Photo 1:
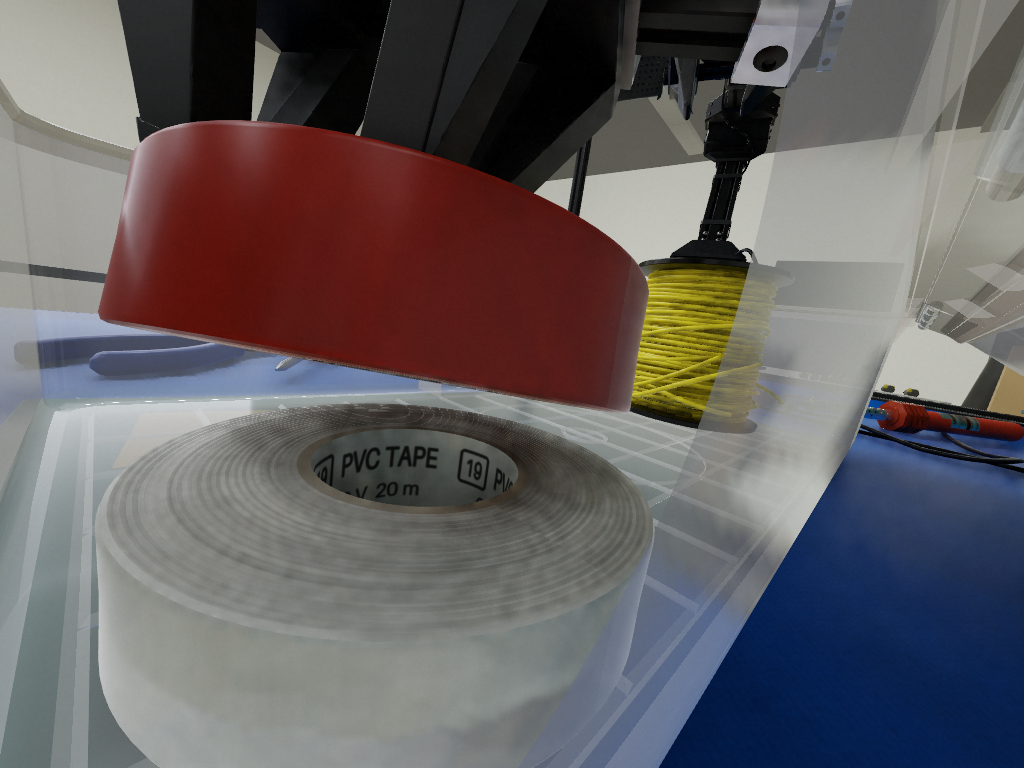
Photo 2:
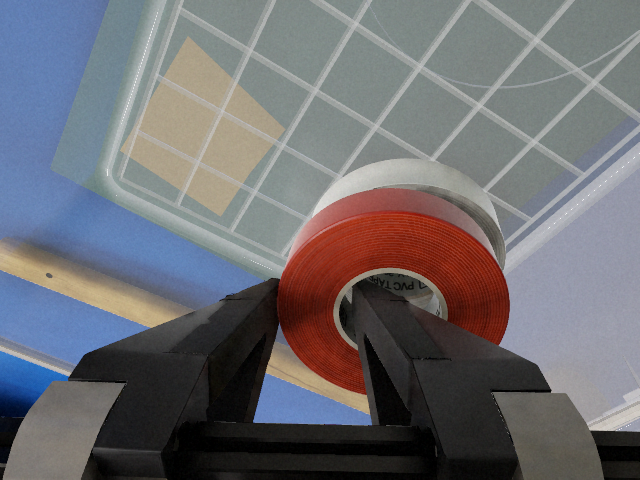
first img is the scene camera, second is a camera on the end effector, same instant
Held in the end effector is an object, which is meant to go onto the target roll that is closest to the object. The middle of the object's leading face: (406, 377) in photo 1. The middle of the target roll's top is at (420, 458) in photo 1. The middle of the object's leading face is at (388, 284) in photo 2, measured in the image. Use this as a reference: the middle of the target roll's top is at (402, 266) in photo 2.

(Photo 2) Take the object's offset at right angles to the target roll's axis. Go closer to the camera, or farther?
Farther.

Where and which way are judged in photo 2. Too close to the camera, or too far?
Too close.

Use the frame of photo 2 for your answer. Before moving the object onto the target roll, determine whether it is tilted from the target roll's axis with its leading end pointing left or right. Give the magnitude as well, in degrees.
0 degrees

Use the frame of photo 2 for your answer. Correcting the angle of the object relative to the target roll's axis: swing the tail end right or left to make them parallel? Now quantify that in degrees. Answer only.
0 degrees

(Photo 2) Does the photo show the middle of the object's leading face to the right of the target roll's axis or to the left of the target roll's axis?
left

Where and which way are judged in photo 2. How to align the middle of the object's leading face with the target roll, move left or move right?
right

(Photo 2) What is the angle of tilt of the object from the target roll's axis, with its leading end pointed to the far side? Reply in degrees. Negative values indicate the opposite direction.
11

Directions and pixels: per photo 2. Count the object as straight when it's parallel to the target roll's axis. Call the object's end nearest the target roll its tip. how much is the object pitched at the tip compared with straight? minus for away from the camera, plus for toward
-11°
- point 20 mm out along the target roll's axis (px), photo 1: (434, 336)
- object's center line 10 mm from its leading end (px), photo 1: (416, 318)
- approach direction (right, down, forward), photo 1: [-0.14, 0.98, 0.16]
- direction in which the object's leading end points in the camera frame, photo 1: [-0.17, 0.98, -0.03]
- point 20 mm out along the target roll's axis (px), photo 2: (404, 307)
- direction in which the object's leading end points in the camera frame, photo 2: [0.11, -0.47, 0.87]
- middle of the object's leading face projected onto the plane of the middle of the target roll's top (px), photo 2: (388, 260)
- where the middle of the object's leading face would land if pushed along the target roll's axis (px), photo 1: (399, 446)

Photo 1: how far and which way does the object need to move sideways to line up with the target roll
3.7 mm right

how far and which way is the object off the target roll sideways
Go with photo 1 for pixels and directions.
3.7 mm left
